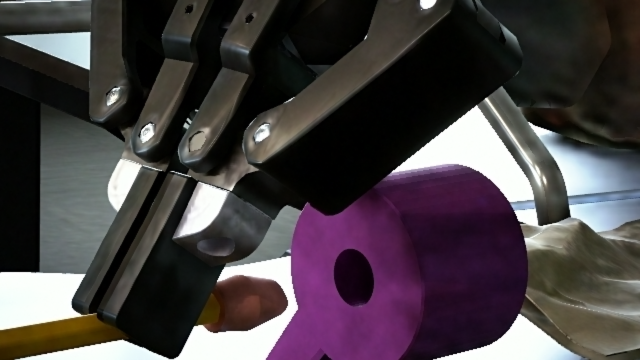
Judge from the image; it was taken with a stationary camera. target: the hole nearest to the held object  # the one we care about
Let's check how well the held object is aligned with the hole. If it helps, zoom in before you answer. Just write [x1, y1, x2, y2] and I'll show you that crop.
[160, 120, 400, 360]
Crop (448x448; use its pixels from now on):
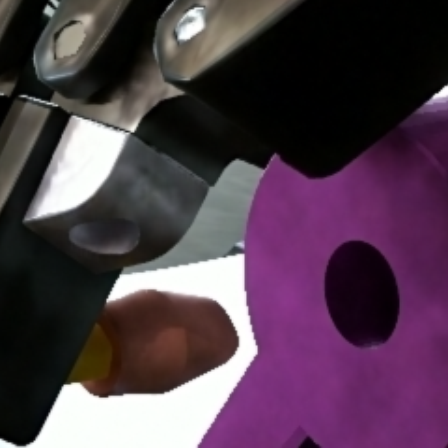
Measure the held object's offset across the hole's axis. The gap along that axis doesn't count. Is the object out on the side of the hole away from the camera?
No
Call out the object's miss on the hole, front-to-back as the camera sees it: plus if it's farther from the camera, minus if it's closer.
-1.4 mm
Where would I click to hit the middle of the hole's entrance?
[361, 294]
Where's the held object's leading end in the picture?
[227, 328]
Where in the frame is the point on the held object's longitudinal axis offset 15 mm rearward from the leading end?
[138, 344]
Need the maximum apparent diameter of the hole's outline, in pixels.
110
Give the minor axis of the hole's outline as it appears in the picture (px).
73
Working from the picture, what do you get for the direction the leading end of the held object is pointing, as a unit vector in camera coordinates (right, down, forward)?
[0.74, -0.10, 0.66]
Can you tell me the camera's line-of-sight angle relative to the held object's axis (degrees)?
50
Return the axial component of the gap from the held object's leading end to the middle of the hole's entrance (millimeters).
25.1
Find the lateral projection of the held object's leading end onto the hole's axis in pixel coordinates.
[219, 323]
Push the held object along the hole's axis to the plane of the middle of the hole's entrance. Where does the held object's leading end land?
[369, 298]
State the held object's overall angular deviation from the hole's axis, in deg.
1
